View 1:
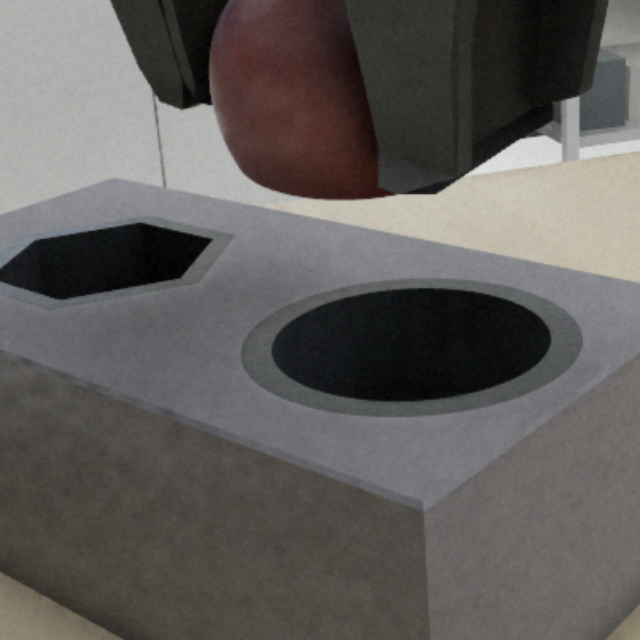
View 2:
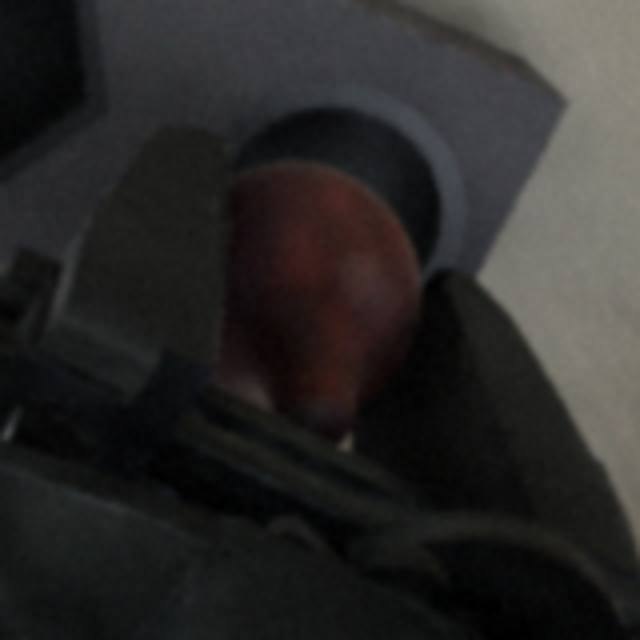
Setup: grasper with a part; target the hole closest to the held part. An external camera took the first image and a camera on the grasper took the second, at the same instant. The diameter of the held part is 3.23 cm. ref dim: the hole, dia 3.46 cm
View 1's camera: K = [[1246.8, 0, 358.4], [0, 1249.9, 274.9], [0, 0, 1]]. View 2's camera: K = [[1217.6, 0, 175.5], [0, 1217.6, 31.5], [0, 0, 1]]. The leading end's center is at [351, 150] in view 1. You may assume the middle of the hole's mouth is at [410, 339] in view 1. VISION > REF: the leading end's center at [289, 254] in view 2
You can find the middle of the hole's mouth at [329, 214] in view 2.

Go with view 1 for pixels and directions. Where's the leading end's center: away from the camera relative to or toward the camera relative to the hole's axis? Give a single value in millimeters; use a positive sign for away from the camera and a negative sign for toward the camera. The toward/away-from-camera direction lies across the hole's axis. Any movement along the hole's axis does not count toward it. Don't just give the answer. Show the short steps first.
View 1: leading end at [351, 150], hole at [410, 339]
View 2: leading end at [289, 254], hole at [329, 214]
Let g be the gap along the axis, d the offset away from view 1's camera, and s the offset to the right in view 1
s ≈ -5.8 mm
In view 1 it looks 23.0 mm out along the axis: 0.92 g + 0.4 d + 0.01 s = 23.0
In view 2 it looks 4.7 mm out along the axis: 0.31 g - 0.94 d - 0.12 s = 4.7
Solving: g = 23.5 mm, d = 3.5 mm
So: 3.5
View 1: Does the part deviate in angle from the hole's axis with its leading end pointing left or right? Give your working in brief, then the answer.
Leading end at [351, 150]
10 mm back along its center line: [348, 70]
If it were straight, that would be at [346, 67]
The difference has a component of 2.2 px right
At about 8.55 px/mm, that's 2.2 / 8.55 = 0.3 mm
Its tail end leans asin(0.3 / 10) = 2° that way, so its leading end points left
So: Left
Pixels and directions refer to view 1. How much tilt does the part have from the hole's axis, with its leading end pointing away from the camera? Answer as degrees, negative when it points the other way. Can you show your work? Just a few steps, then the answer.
Leading end at [351, 150]
10 mm back along its center line: [348, 70]
If it were straight, that would be at [346, 67]
The difference has a component of 2.5 px toward the camera
At about 1.67 px/mm, that's 2.5 / 1.67 = 1.5 mm
Its tail end leans asin(1.5 / 10) = 9° that way, so its leading end points away from the camera
So: 9
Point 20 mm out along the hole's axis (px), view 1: [402, 184]
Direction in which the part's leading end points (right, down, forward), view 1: [0.04, 0.87, 0.49]
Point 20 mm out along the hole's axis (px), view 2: [335, 259]
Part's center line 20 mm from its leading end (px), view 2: [300, 332]
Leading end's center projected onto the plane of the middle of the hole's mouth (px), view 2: [288, 203]
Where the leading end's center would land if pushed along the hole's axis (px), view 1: [363, 330]
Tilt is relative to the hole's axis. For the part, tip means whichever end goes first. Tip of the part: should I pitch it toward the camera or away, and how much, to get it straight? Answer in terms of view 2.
Away, 8°
